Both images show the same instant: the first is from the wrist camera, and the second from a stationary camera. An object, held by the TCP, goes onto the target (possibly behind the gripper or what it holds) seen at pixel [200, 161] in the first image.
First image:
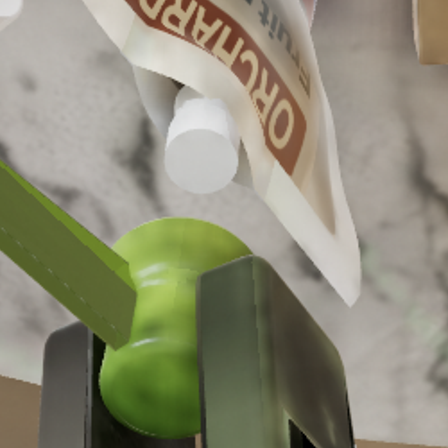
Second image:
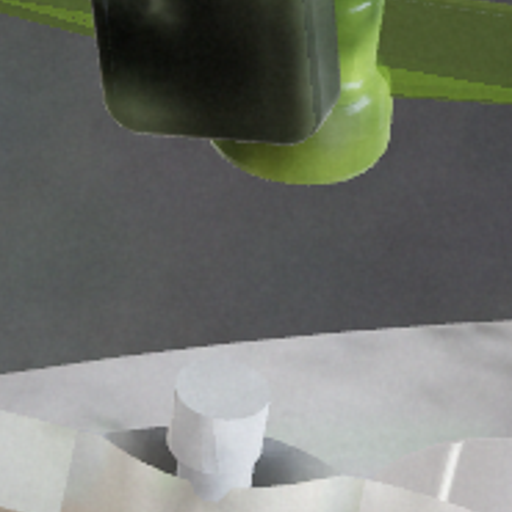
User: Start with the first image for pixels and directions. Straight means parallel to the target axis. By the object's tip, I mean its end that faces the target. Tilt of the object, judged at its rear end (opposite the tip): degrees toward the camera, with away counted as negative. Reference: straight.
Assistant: -3.1°

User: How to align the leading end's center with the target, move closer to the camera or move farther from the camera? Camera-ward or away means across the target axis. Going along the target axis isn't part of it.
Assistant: Farther

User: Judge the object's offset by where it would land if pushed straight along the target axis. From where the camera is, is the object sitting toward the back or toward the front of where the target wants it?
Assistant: front

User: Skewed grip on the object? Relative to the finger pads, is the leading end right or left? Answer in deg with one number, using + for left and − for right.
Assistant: +0.4

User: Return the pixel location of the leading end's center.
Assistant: (185, 273)

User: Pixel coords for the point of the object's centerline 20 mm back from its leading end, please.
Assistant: (167, 391)

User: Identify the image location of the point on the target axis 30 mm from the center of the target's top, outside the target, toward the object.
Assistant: (188, 284)

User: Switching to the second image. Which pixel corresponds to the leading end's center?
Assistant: (292, 147)

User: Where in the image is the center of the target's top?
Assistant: (223, 388)

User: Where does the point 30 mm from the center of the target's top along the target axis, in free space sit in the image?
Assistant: (260, 158)

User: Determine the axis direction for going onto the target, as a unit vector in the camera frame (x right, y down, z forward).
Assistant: [-0.09, 0.78, 0.62]

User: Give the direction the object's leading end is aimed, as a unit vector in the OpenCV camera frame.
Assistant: [-0.09, 0.81, 0.57]

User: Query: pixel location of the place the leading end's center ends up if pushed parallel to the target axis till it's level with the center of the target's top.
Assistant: (249, 409)

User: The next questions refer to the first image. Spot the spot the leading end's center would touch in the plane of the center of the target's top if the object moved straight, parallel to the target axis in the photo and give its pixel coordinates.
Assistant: (199, 135)
